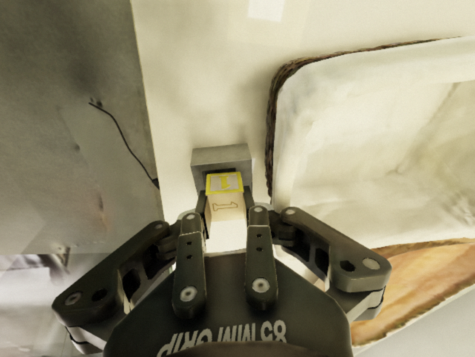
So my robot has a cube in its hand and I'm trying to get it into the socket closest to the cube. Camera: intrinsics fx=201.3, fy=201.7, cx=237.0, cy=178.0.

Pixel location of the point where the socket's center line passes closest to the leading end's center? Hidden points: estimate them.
(220, 185)

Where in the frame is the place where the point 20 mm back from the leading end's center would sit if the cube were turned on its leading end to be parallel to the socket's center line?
(225, 201)

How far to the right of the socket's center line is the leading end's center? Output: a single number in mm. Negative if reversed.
3.5

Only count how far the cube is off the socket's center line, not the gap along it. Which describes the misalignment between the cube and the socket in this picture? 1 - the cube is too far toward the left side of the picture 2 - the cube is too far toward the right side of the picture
2

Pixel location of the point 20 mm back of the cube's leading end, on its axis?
(225, 199)

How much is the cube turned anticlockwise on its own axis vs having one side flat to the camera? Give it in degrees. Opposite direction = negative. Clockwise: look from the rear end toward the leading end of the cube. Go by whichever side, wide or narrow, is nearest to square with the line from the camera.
2

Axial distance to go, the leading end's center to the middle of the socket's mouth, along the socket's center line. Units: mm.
2.9 mm

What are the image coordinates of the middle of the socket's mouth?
(220, 183)

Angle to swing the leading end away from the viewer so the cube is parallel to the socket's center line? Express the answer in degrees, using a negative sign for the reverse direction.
-4

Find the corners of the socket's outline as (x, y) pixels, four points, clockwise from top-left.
(201, 171), (236, 167), (238, 193), (206, 197)

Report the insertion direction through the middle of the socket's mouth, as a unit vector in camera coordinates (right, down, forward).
[-0.10, -0.61, 0.79]

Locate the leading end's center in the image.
(224, 186)

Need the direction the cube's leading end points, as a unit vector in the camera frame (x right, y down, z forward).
[-0.08, -0.55, 0.83]

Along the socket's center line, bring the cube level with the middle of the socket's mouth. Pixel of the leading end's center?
(224, 184)
